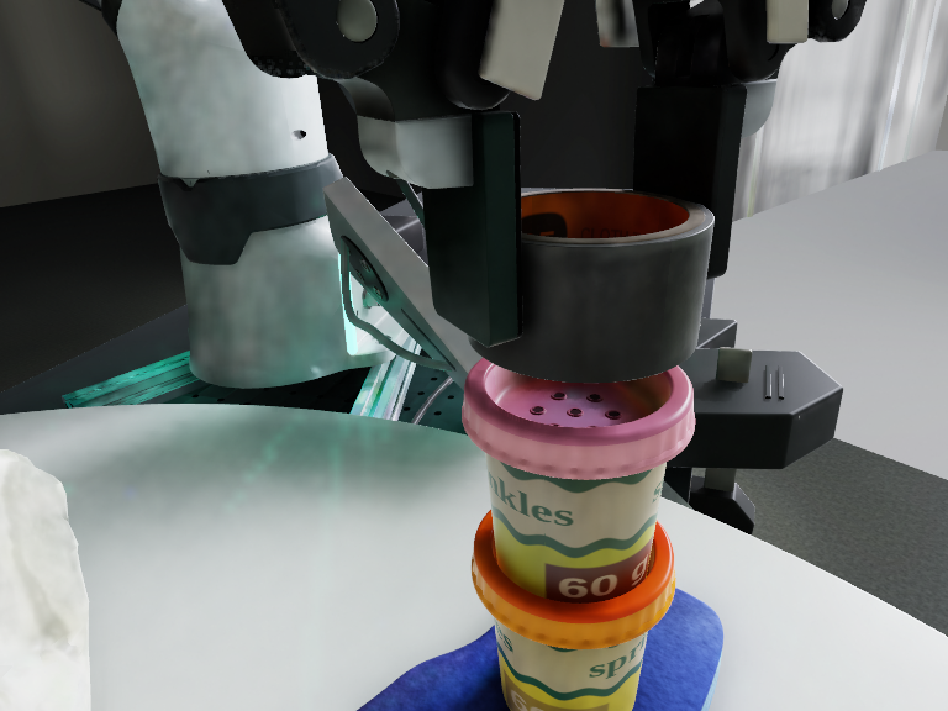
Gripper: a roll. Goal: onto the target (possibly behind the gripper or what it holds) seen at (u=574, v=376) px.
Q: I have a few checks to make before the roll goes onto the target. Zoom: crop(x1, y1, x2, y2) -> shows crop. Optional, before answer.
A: crop(350, 80, 810, 540)
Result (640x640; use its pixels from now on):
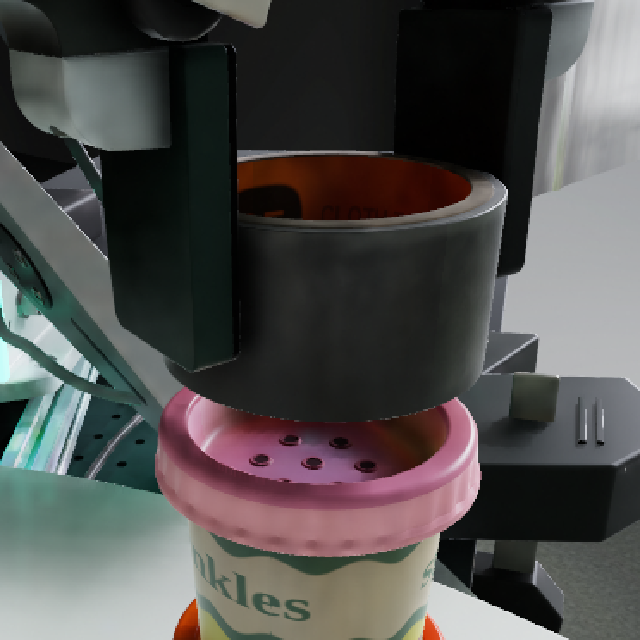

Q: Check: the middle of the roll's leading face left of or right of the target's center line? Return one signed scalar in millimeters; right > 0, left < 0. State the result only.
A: 0.9

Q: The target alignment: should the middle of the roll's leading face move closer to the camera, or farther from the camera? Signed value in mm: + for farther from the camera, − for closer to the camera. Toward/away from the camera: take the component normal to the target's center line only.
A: 3.6

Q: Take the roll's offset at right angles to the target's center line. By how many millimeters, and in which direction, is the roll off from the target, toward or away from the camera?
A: 3.6 mm toward the camera

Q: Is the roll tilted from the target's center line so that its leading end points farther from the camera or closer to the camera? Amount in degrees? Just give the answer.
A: farther, 1°

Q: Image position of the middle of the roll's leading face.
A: (318, 352)

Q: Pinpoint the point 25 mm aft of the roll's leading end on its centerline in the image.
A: (325, 186)

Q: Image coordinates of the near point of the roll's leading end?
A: (318, 427)

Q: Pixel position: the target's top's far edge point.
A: (313, 351)

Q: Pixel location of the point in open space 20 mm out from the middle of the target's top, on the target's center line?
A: (313, 293)

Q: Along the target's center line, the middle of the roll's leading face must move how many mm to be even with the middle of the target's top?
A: 12.0 mm

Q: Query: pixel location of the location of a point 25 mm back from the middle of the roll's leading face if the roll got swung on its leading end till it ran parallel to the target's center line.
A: (320, 185)

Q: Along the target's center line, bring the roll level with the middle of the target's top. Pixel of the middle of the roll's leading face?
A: (318, 423)
